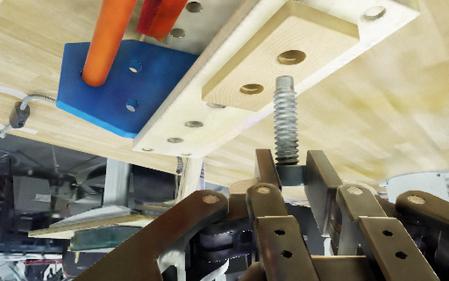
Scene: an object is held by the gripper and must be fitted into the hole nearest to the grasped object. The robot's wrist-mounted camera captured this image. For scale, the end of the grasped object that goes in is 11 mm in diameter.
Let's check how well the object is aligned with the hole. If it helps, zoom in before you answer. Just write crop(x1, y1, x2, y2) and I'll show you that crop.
crop(200, 20, 350, 170)
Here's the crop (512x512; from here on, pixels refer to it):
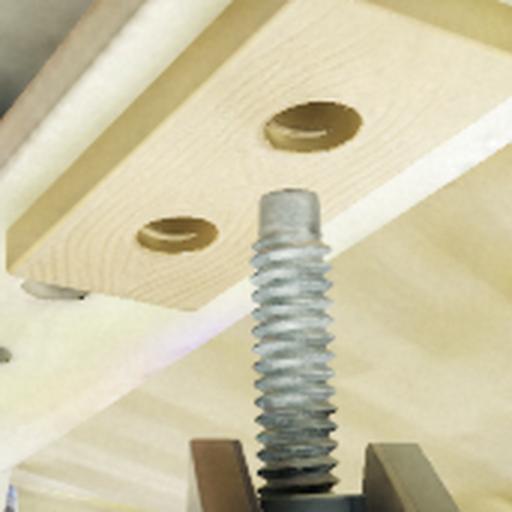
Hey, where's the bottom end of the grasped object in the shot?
(288, 194)
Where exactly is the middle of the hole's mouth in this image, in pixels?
(313, 129)
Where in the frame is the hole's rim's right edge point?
(362, 123)
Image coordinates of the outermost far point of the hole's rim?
(314, 153)
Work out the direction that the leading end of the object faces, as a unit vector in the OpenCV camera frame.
[-0.02, -1.00, 0.08]
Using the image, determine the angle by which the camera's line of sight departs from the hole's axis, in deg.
59 deg
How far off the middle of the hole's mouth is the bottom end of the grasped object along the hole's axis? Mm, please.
10.2 mm
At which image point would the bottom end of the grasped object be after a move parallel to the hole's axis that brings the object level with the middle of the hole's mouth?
(283, 130)
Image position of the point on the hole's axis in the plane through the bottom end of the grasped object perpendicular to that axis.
(319, 193)
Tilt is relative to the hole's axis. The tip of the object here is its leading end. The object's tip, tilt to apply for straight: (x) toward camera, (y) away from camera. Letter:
y
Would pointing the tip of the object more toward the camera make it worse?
Yes
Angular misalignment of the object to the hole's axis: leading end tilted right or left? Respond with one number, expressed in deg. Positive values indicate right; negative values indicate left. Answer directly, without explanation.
3
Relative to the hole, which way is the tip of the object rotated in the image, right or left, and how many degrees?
Right, 3 degrees
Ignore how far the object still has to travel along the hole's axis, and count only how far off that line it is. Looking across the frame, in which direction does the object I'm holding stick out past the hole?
To the left.
